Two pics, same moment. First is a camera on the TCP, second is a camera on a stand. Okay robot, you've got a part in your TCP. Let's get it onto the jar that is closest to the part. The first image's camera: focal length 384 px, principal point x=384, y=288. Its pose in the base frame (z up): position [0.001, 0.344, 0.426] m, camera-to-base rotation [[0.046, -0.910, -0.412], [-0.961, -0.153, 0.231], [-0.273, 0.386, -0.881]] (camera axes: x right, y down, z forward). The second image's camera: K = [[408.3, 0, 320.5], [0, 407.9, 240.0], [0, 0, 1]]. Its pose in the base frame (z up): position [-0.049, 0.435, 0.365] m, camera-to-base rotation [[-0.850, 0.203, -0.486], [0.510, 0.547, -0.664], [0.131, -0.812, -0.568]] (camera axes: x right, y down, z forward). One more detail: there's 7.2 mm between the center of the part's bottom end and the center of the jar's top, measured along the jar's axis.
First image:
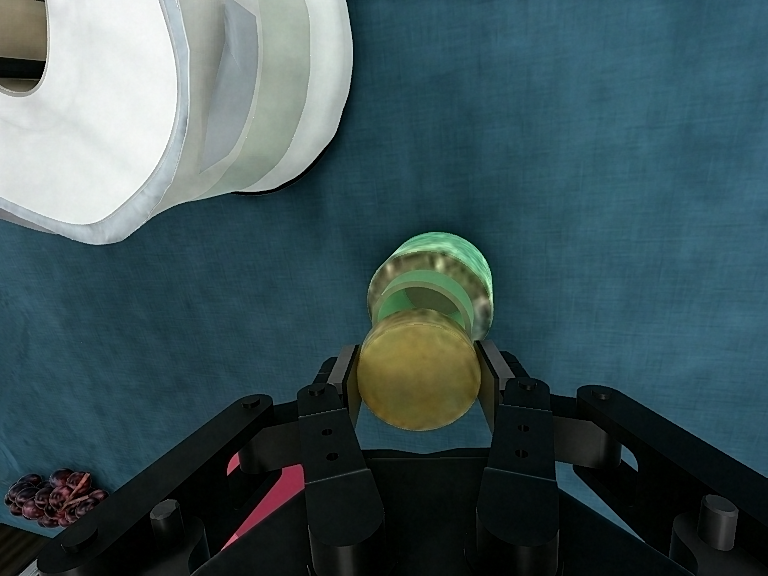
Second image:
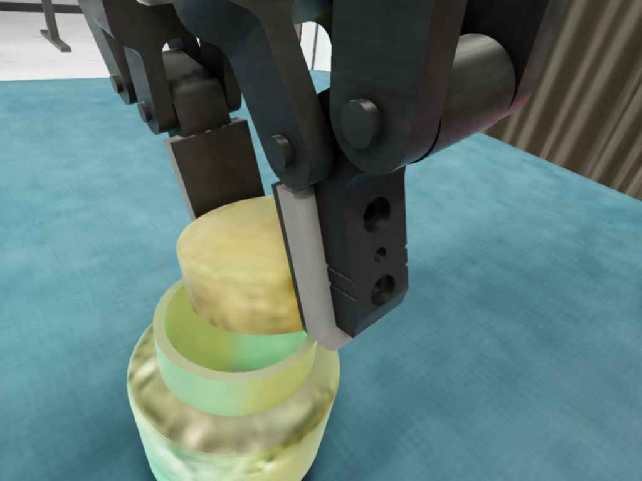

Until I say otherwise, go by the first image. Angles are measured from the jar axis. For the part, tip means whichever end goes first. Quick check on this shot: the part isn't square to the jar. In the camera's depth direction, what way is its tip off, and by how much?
Away from the camera, 8°
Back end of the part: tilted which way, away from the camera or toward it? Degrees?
Toward the camera, 8°
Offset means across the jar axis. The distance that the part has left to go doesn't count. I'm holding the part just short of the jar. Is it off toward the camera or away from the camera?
It's off away from the camera.
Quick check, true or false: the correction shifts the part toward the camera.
True
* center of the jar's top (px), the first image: x=419, y=327
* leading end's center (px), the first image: x=417, y=360
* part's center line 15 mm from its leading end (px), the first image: x=418, y=380
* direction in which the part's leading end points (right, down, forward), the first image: [0.06, -0.33, 0.94]
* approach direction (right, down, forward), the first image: [0.27, -0.39, 0.88]
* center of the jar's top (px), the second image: x=240, y=312
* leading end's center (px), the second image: x=279, y=277
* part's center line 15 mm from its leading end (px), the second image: x=273, y=226
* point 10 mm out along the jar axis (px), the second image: x=240, y=283
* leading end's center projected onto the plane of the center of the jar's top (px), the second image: x=277, y=297
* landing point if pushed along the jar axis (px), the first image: x=420, y=351
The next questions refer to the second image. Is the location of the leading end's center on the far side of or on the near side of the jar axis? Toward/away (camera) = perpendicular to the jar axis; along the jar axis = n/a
far side
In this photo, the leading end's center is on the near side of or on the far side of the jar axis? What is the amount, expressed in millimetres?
far side, 6 mm
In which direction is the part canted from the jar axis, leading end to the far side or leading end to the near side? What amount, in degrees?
near side, 9 deg
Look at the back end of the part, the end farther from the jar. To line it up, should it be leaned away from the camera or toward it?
Toward it
